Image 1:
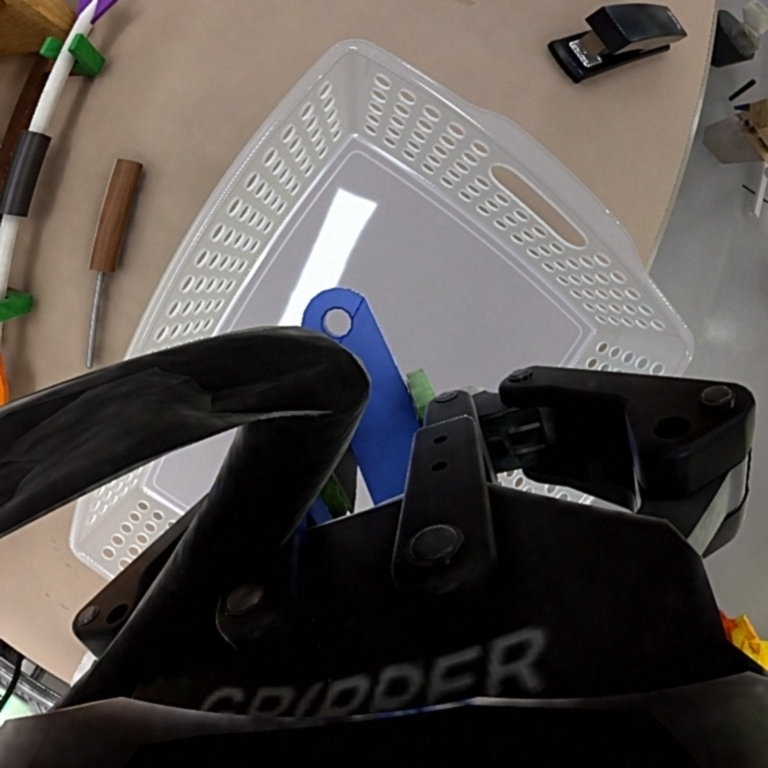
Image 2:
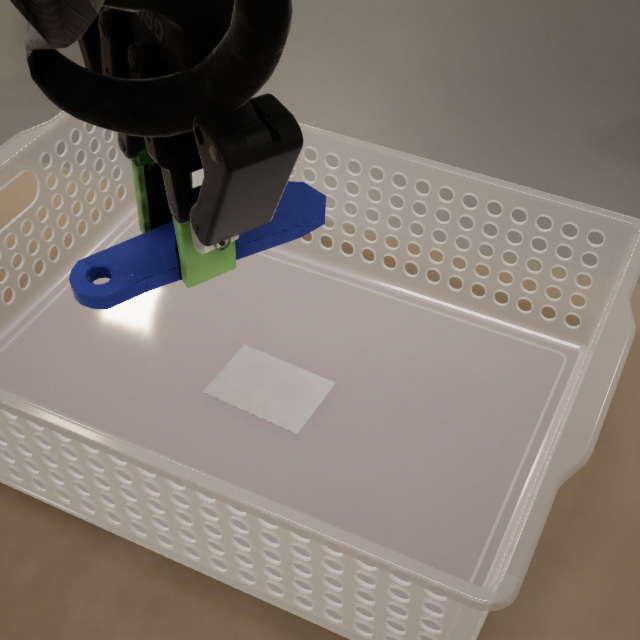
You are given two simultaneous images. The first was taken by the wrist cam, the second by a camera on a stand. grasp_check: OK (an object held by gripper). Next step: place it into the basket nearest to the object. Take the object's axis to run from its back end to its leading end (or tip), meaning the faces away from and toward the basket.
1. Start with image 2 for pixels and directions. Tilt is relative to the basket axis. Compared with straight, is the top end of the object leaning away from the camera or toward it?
Toward
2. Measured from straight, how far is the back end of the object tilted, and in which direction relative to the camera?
5°, toward the camera
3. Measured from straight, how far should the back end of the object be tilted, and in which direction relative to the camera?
5°, away from the camera
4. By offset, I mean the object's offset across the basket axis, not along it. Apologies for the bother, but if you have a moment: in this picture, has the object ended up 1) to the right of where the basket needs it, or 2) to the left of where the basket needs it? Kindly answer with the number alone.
2
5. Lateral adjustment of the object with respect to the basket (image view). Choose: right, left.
Right
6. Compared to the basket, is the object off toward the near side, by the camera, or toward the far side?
Toward the far side, 7.8 mm.
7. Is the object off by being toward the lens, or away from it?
Away from the lens, 7.8 mm.
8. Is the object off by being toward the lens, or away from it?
Away from the lens, 7.8 mm.
